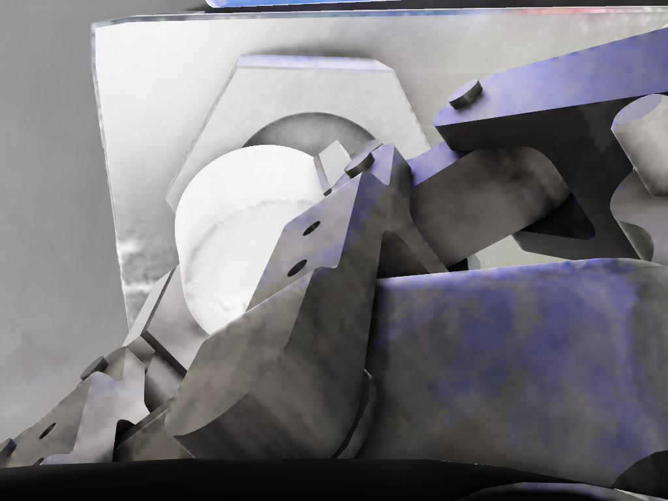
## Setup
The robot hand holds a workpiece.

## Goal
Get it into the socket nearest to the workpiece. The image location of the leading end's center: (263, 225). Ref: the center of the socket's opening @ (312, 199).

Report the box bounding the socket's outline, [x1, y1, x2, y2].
[225, 111, 397, 278]

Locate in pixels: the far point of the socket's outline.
(320, 278)

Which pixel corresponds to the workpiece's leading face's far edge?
(271, 295)

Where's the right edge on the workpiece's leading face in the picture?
(347, 211)

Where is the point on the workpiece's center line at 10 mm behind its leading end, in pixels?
(269, 247)

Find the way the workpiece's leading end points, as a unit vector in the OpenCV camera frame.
[-0.23, -0.52, 0.82]

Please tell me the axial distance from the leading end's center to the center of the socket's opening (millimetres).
5 mm

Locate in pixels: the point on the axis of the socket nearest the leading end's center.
(314, 206)

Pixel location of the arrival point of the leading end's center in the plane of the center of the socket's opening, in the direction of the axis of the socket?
(263, 218)

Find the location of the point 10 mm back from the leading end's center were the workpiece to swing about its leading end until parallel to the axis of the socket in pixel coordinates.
(263, 240)

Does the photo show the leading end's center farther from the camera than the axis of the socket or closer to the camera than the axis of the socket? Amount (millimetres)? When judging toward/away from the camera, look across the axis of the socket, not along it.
farther, 3 mm

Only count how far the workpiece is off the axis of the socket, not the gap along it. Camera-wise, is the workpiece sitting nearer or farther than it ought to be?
farther

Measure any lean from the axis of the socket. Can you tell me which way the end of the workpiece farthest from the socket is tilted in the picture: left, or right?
Right

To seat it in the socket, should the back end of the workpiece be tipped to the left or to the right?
left

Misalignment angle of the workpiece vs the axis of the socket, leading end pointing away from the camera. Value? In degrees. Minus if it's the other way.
-11

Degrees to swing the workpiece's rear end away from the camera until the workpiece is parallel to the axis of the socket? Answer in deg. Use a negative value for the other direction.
-11
